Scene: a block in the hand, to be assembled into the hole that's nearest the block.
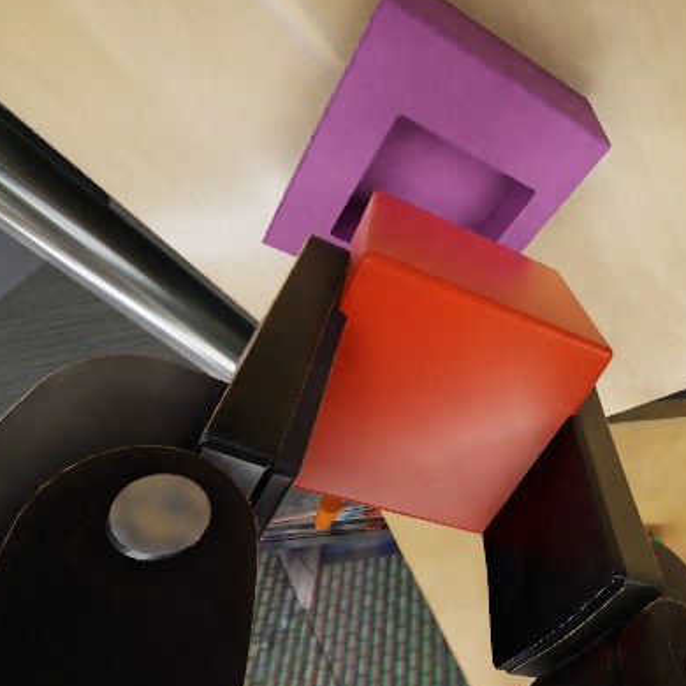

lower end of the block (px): (428, 315)
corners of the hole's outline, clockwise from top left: (399, 112), (537, 191), (456, 291), (328, 234)
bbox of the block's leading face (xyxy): [295, 185, 560, 419]
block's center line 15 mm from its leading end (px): (434, 364)
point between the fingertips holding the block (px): (433, 339)
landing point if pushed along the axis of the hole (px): (433, 200)

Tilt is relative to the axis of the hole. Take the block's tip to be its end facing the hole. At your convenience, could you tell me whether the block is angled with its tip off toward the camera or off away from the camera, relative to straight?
Away

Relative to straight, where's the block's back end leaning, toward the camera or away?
It's leaning toward the camera.

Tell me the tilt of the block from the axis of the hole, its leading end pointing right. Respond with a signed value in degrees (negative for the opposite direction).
-4

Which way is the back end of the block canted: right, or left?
It's canted right.

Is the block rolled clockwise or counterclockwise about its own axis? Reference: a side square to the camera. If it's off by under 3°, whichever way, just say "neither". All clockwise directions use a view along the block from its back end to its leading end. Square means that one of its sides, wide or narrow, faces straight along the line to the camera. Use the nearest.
clockwise

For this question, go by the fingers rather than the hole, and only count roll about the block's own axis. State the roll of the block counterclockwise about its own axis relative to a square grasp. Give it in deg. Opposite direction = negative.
+5

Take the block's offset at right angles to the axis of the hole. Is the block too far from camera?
No

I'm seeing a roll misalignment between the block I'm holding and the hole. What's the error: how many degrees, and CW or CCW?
4° CCW

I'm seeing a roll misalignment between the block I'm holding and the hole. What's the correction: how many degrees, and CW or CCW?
4° CW
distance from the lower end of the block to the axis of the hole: 3.4 mm
